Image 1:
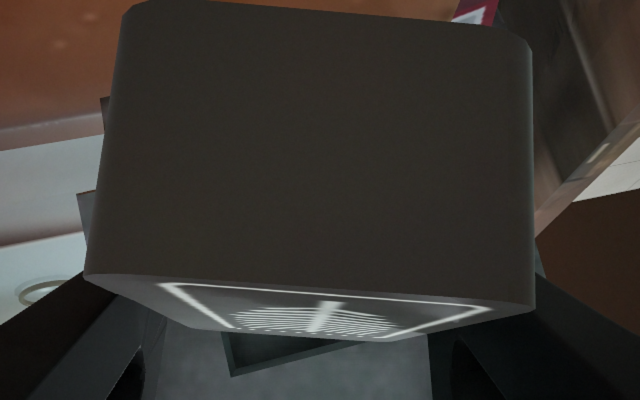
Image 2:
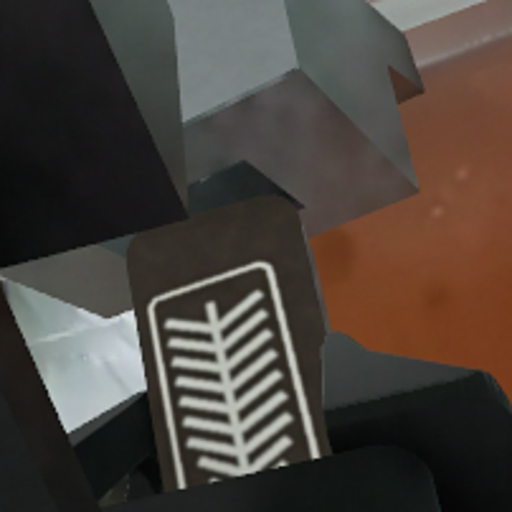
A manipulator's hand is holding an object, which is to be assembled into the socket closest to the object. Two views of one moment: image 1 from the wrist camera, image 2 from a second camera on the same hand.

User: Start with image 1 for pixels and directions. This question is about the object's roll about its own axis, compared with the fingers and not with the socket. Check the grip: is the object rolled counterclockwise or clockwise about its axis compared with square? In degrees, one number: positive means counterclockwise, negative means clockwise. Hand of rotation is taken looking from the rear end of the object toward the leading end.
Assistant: -1

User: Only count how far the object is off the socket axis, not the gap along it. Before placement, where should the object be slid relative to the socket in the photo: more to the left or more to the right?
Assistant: It should be slid more to the right.

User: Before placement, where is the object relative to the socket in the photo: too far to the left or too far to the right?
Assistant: It's too far to the left.

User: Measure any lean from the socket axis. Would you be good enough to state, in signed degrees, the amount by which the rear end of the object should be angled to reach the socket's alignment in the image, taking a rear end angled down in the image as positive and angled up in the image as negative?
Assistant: +6°

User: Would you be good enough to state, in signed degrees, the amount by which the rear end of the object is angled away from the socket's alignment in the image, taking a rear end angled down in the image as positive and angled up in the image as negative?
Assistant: -6°

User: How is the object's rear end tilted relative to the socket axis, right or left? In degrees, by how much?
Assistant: left, 1 degree

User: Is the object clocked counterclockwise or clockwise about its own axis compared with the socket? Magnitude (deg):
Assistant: clockwise, 18 degrees
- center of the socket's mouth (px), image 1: (317, 282)
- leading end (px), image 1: (295, 275)
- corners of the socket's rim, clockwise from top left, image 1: (199, 239), (399, 191), (435, 324), (230, 377)
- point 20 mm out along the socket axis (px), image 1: (325, 278)
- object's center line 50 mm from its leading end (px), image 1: (301, 216)
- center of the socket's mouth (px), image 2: (194, 220)
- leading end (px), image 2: (217, 229)
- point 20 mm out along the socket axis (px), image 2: (209, 310)
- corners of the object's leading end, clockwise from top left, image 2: (130, 231), (281, 190), (296, 227), (160, 265)
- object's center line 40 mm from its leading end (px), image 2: (259, 419)
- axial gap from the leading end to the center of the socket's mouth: 2.9 mm
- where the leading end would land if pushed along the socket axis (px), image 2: (215, 217)
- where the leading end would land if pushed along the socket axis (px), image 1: (295, 276)

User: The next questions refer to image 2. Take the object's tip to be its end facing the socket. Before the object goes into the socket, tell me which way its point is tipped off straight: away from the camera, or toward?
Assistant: Toward

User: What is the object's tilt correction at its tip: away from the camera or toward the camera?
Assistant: The tip needs 5° away from the camera.
